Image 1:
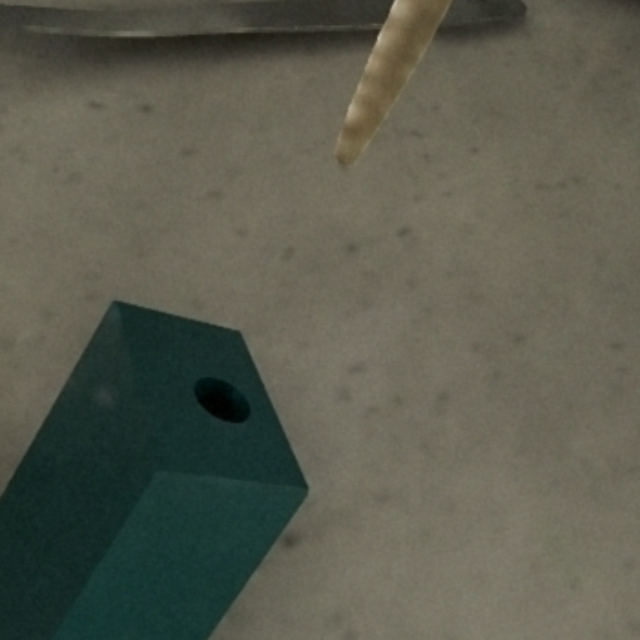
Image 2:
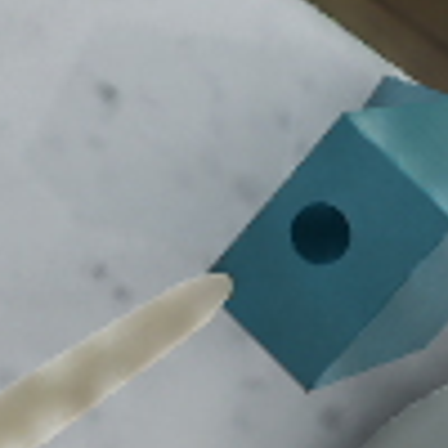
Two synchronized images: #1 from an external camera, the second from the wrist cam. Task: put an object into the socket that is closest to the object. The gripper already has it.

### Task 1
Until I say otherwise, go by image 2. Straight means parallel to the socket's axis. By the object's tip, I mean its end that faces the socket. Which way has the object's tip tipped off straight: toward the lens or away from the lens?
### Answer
Away from the lens, by 9°.
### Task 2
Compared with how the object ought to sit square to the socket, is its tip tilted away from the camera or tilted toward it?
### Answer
Away from the camera
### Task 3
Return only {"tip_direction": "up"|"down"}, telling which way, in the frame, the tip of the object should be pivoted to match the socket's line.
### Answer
{"tip_direction": "down"}
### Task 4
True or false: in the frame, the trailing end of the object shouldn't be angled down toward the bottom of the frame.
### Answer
True
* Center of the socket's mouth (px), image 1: [222, 399]
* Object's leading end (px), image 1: [341, 162]
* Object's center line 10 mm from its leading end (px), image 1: [379, 87]
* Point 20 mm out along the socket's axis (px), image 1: [303, 272]
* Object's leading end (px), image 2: [222, 283]
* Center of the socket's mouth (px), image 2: [320, 234]
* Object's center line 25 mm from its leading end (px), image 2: [168, 319]
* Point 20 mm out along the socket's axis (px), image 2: [261, 247]
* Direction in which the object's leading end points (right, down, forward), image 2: [0.27, -0.14, 0.95]
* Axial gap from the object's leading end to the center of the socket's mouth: 34 mm
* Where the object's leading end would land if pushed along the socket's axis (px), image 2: [326, 257]
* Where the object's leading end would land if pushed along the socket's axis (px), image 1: [201, 387]
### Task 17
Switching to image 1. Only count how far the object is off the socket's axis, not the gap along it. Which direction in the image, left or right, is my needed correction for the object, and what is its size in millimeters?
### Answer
Right, 3 mm
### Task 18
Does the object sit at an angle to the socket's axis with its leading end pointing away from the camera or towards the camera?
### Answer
Away
